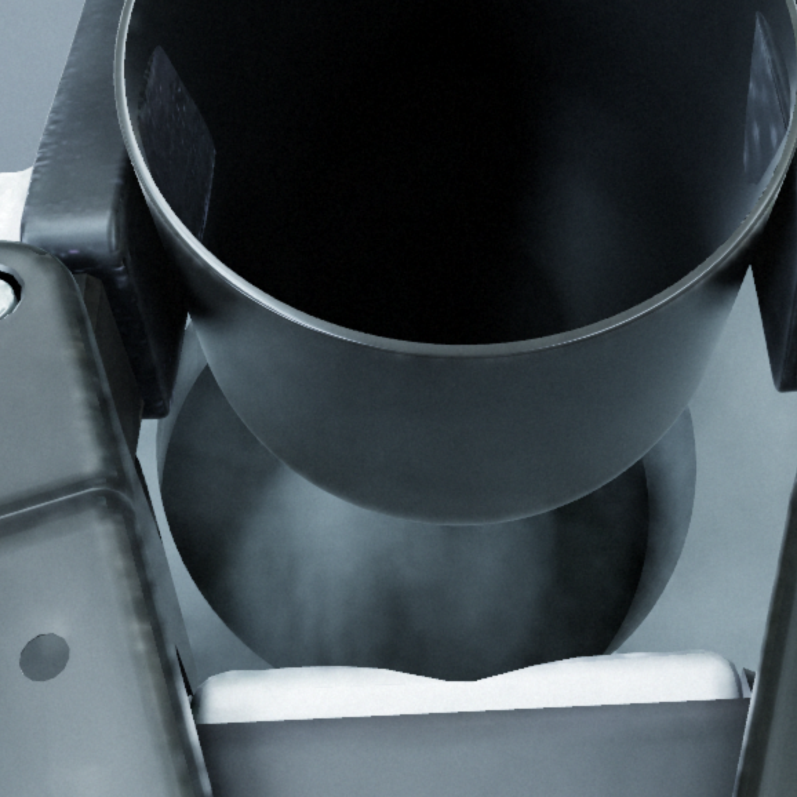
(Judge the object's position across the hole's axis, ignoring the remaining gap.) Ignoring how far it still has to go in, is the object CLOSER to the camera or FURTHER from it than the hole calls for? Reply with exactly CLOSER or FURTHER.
FURTHER
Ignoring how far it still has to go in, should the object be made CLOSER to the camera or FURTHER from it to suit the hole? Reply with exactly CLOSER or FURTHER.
CLOSER
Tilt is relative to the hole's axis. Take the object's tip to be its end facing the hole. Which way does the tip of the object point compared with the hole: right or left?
Right
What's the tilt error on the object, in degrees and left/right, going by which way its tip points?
8.5° right
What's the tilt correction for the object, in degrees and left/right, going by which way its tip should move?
8.5° left
